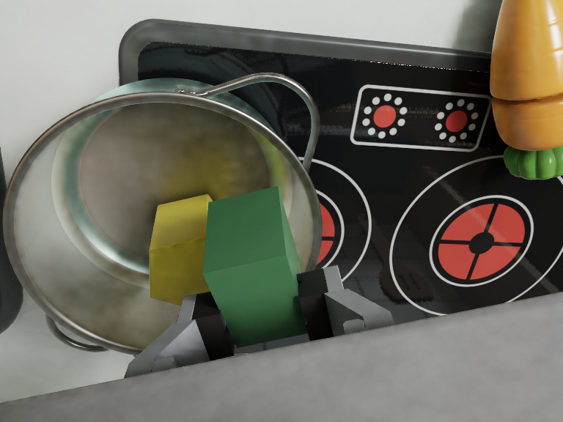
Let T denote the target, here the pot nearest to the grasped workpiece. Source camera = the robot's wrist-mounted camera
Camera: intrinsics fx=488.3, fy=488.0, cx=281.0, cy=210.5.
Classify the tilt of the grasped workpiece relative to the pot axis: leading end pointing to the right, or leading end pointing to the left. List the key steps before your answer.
Leading end at (256, 232)
30 mm back along its center line: (258, 288)
If it were straight, that would be at (264, 279)
The difference has a component of 4.8 px to the left
At about 2.99 px/mm, that's 4.8 / 2.99 = 1.6 mm
Its back end leans asin(1.6 / 30) = 3° that way, so its leading end points to the right
Answer: right
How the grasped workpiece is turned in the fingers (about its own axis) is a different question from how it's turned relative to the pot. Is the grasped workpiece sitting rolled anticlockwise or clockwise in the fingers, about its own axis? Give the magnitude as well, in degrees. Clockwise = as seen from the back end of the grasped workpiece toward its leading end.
1° anticlockwise
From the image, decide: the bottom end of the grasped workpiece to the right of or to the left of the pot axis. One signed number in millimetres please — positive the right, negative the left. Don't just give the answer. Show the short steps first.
Leading end at (256, 232), pot at (170, 245)
Gap along the axis ≈ 4.4 mm
Pushed straight in, it lands at (255, 226)
Its miss has a component of 84.9 px to the right
Scale that way ≈ 2.58 px/mm
Offset = 84.9 / 2.58 = 32.9 mm
Answer: +32.9
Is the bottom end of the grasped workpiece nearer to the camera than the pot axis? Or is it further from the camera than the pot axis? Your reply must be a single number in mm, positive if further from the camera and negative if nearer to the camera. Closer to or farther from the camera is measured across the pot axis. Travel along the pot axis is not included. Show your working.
Leading end at (256, 232), pot at (170, 245)
Gap along the axis ≈ 4.4 mm
Pushed straight in, it lands at (255, 226)
Its miss has a component of 16.7 px nearer to the camera
Scale that way ≈ 2.18 px/mm
Offset = 16.7 / 2.18 = 7.7 mm
Answer: -7.7
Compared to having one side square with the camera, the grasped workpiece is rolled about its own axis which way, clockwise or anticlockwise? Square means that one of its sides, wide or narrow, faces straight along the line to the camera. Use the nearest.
anticlockwise
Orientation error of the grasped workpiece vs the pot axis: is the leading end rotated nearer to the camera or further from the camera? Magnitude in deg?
8° nearer
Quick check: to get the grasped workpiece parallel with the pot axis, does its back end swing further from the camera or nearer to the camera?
nearer
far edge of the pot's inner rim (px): (178, 353)
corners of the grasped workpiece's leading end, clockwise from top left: (208, 202), (278, 185), (299, 259), (236, 273)
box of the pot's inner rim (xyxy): [12, 101, 313, 353]
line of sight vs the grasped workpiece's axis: 39°
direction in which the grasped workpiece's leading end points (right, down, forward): [-0.07, -0.60, 0.80]
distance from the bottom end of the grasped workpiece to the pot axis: 33.8 mm
